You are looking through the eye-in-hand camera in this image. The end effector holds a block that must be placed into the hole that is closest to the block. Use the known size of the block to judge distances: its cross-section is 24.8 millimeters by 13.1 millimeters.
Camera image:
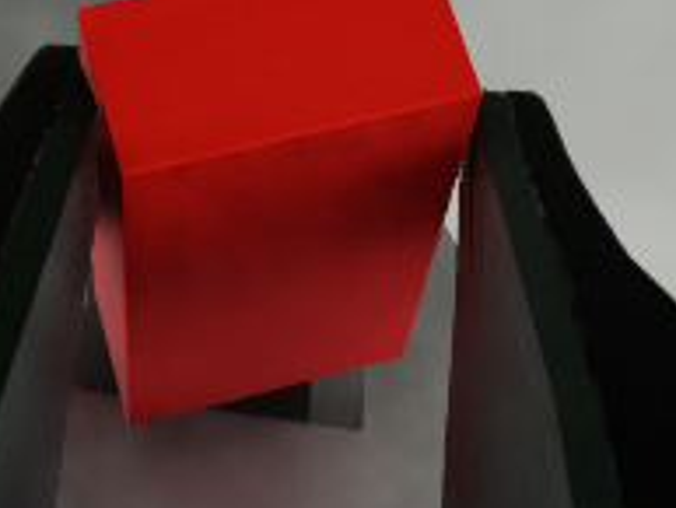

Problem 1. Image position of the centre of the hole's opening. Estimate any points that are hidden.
(228, 333)

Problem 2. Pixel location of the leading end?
(249, 323)

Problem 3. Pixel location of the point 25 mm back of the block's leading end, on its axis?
(262, 206)

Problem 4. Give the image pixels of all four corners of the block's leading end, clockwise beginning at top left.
(93, 289), (362, 224), (405, 357), (128, 429)

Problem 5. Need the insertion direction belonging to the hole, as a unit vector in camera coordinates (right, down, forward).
[-0.35, 0.48, 0.80]

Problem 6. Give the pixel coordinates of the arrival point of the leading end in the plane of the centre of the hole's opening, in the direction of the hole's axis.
(234, 341)

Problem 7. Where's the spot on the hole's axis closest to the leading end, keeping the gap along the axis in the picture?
(243, 316)

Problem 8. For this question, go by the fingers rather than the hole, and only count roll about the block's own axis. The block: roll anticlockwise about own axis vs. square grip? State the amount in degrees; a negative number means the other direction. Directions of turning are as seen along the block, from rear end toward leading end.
20

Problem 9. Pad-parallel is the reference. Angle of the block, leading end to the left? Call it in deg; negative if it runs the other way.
-1

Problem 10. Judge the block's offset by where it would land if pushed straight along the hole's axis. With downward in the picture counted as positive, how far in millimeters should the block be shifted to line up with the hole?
-1 mm

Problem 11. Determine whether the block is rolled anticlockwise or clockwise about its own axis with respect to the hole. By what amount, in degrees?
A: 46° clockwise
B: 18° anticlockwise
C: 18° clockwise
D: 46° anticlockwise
B

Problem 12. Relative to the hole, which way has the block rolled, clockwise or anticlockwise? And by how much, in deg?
anticlockwise, 18°

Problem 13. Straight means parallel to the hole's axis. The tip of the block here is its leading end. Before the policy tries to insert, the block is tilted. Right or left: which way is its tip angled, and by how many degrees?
Right, 15 degrees

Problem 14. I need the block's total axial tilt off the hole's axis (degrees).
15°
